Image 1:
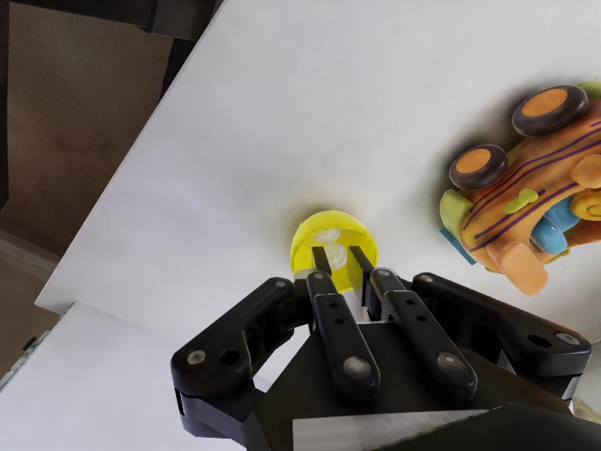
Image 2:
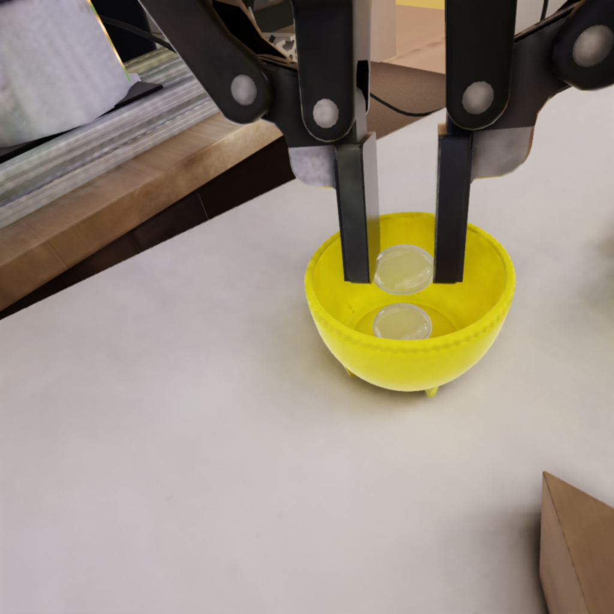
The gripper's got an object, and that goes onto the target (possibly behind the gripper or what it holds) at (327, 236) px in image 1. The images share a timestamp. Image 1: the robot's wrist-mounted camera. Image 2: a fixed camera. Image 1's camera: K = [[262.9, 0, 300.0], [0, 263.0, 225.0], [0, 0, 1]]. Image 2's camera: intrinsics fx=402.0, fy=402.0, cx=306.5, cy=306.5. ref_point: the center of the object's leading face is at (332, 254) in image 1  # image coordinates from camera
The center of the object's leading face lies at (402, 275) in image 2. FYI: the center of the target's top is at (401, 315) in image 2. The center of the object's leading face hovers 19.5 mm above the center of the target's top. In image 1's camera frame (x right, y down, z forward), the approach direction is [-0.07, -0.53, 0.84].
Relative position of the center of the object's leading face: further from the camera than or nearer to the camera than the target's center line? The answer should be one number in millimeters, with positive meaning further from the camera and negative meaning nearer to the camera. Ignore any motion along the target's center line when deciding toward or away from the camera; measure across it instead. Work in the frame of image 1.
1.6
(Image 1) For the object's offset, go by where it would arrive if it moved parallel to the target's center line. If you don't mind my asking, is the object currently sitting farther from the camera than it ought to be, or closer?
farther
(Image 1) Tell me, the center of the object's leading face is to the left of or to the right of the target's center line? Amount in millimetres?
right, 0.1 mm
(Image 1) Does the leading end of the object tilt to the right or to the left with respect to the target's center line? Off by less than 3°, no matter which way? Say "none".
none
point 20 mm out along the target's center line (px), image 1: (332, 253)
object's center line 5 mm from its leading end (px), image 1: (334, 259)
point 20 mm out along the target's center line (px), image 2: (401, 271)
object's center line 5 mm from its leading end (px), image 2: (402, 262)
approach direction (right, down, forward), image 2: [0.17, 0.69, 0.70]
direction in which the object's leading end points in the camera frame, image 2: [0.17, 0.71, 0.68]
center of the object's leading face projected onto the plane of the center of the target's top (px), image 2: (402, 319)
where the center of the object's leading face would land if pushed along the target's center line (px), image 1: (328, 237)
